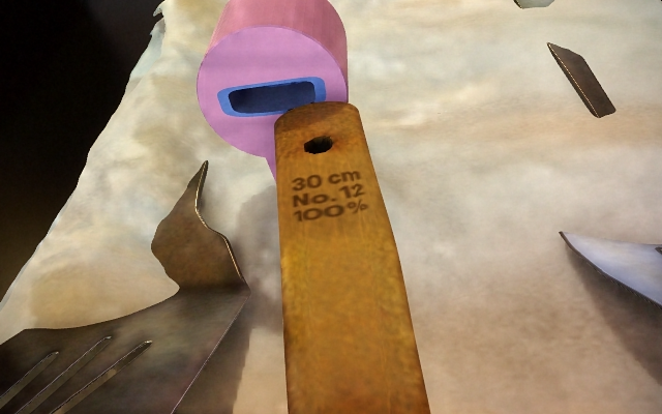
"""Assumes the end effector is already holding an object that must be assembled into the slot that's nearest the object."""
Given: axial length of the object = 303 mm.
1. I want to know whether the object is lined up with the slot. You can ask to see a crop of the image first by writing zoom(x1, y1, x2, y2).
zoom(160, 60, 480, 380)
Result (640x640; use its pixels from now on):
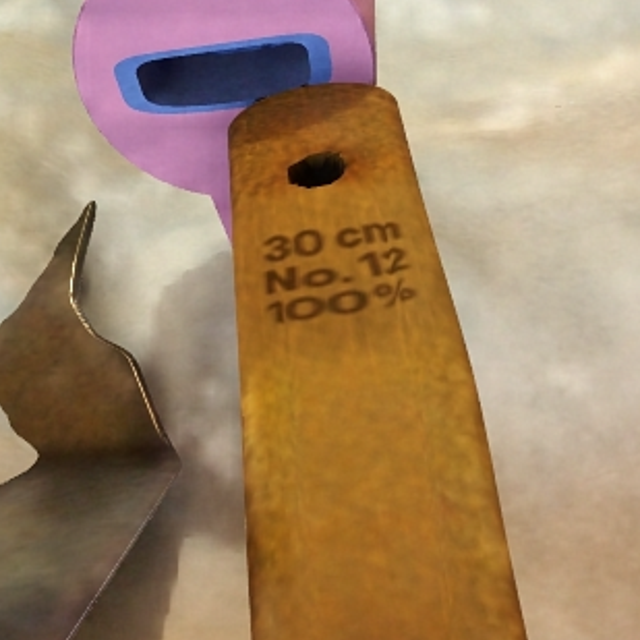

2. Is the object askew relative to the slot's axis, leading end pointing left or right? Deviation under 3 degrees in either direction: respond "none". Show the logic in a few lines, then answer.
Leading end at [310, 107]
50 mm back along its center line: [351, 359]
If it were straight, that would be at [296, 376]
The difference has a component of 51.8 px right
At about 10.09 px/mm, that's 51.8 / 10.09 = 5.1 mm
Its rear end leans asin(5.1 / 50) = 6° that way, so its leading end points left
Final answer: Left

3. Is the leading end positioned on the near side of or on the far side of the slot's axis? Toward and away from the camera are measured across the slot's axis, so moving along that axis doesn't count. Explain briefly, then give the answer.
Leading end at [310, 107], slot at [224, 77]
Gap along the axis ≈ 0.7 mm
Pushed straight in, it lands at [310, 104]
Its miss has a component of 16.4 px to the far side
Scale that way ≈ 6.56 px/mm
Offset = 16.4 / 6.56 = 2.5 mm
Final answer: Far side

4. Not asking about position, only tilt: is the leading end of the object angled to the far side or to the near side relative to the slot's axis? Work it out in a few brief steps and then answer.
If it were straight, the object would be seen about 32° from end-on
It's seen about 30° from end-on
Its rear end leans 32 - 30 = 2° to the near side, so its leading end points to the far side
Final answer: Far side
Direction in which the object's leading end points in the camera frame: [-0.10, -0.63, 0.77]
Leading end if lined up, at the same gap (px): [224, 79]
